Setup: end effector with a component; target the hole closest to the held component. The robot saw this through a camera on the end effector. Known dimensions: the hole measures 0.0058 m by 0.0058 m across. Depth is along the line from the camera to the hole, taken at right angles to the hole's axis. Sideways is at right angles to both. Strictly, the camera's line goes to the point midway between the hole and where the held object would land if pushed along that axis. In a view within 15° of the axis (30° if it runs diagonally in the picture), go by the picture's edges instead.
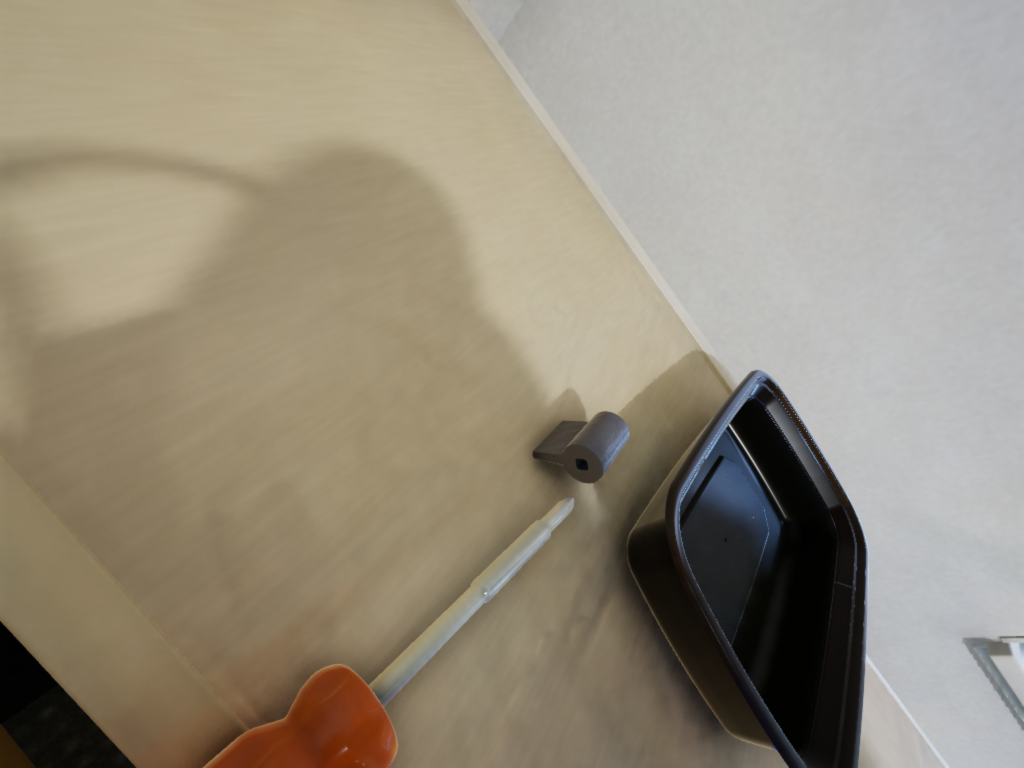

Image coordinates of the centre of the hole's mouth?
[581, 464]
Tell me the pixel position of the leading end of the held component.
[572, 498]
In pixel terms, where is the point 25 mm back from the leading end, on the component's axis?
[537, 534]
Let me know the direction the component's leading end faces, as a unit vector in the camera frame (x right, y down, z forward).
[0.62, -0.35, 0.71]
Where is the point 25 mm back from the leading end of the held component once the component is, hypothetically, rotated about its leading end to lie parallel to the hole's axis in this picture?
[542, 539]
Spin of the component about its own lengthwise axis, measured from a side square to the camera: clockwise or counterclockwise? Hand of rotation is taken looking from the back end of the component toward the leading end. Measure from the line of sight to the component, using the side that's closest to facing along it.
clockwise
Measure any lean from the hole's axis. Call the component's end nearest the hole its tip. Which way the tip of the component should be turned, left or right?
It should be turned to the left.
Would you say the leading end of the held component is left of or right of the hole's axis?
right
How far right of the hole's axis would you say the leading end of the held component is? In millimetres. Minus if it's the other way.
6
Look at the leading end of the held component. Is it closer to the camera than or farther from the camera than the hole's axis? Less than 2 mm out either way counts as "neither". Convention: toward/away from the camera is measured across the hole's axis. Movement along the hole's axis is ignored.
neither
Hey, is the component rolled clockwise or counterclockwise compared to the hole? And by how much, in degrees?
Can't tell exactly from this view: probably between 1 deg counterclockwise and 30 deg counterclockwise. A closer look or another angle would help.
